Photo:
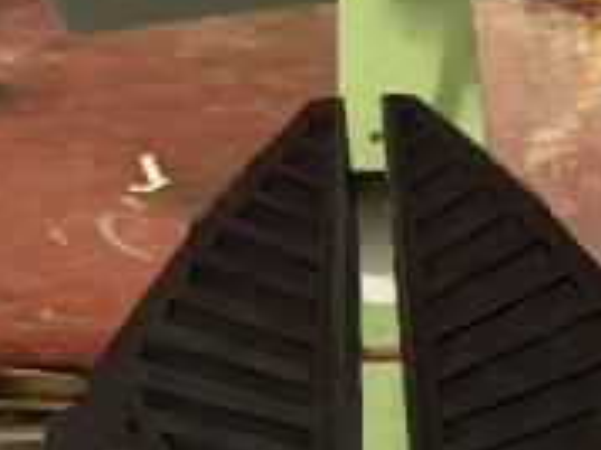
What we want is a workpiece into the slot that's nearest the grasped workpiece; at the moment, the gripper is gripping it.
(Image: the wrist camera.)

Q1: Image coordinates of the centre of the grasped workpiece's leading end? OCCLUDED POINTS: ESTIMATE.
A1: (381, 299)
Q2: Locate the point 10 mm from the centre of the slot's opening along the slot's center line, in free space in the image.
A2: (378, 335)
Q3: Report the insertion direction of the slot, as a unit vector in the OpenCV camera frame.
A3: [0.06, 0.48, 0.88]
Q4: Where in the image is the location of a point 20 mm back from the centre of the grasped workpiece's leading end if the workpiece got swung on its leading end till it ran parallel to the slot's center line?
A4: (375, 247)
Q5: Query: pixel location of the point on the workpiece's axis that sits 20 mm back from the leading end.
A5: (375, 236)
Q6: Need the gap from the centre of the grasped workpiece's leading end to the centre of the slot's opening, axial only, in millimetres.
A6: 12 mm
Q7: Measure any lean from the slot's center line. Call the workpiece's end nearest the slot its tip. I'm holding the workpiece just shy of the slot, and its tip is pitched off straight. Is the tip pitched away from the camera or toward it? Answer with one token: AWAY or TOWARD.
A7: TOWARD
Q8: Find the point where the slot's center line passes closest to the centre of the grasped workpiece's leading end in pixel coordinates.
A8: (377, 331)
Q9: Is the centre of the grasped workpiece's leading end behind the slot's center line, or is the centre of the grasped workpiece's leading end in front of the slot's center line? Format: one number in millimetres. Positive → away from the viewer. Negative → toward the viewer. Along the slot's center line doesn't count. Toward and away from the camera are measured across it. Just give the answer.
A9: 5
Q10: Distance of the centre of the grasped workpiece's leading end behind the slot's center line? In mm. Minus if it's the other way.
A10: 5
